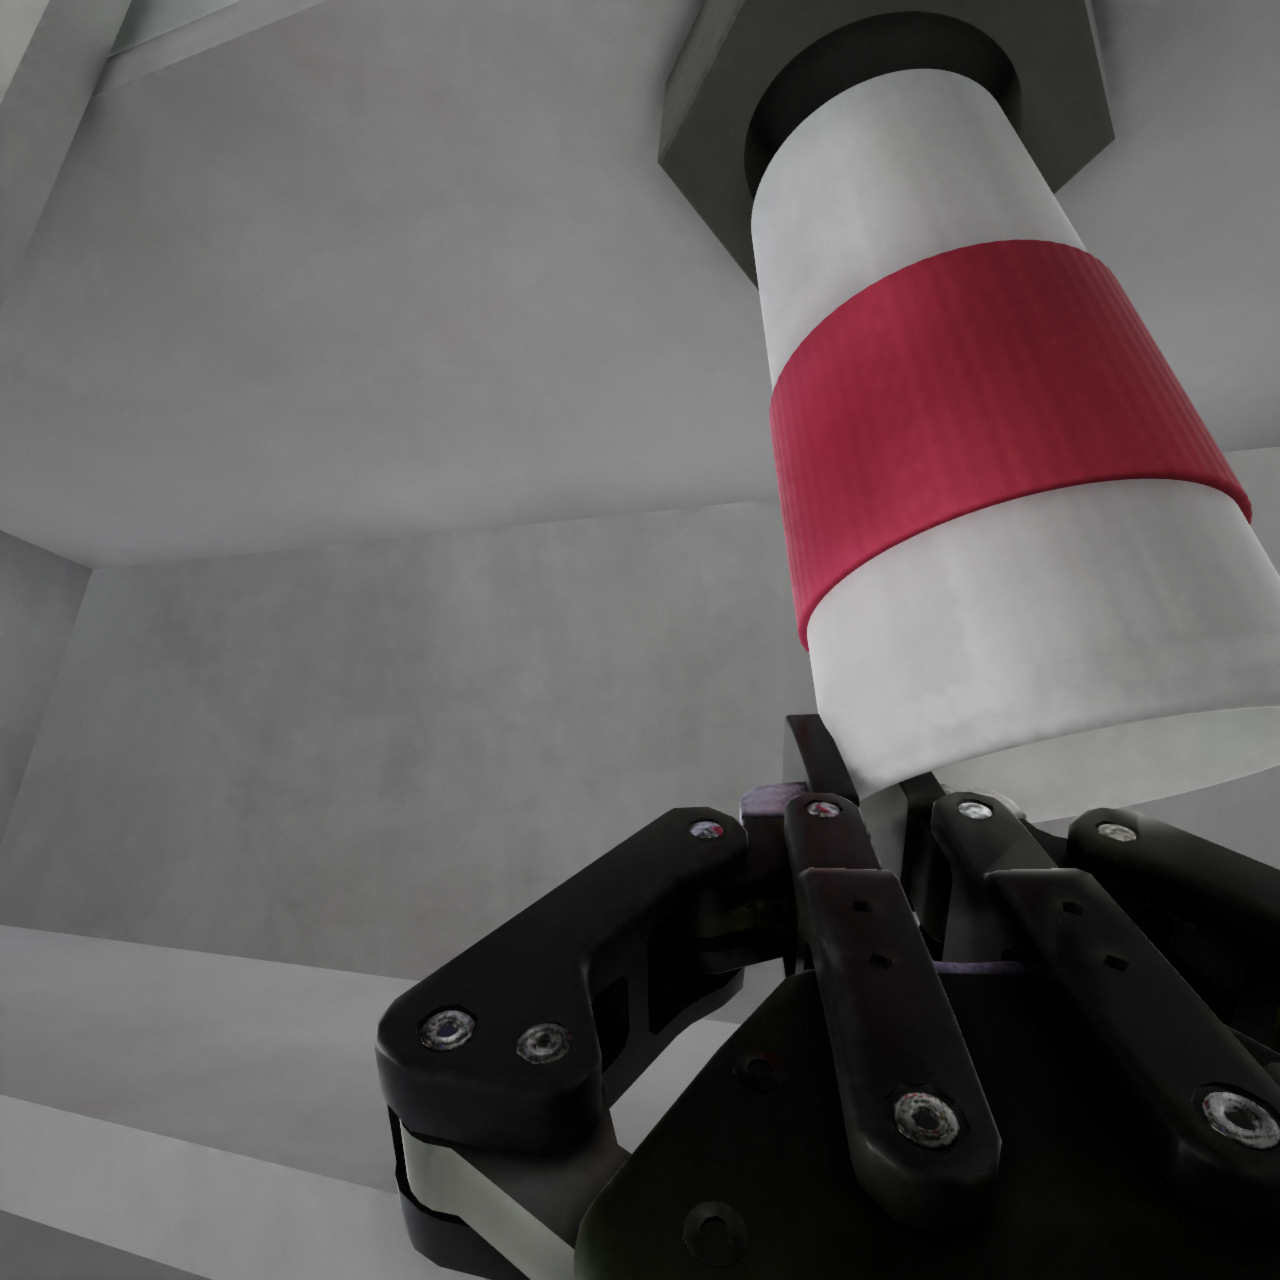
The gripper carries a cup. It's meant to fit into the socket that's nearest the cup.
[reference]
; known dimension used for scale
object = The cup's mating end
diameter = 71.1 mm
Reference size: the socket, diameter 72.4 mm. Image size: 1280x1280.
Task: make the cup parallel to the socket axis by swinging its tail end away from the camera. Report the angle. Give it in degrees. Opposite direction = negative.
+1.6
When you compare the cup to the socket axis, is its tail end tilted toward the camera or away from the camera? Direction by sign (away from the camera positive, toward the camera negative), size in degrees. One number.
-1.6
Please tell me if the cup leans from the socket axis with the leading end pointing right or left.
Left
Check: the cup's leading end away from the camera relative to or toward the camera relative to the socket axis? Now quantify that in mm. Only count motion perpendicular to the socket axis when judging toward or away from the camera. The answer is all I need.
Away, 0.6 mm
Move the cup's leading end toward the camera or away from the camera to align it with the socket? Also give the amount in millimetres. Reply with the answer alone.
Toward, 0.6 mm
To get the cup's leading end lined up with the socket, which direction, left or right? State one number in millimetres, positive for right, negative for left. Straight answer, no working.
+0.6
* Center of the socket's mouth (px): (877, 152)
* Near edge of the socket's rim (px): (875, 15)
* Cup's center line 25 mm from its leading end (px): (897, 266)
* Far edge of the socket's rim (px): (878, 254)
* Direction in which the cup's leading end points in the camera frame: [-0.11, -0.91, 0.41]
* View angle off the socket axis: 40.0°
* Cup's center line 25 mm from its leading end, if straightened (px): (876, 273)
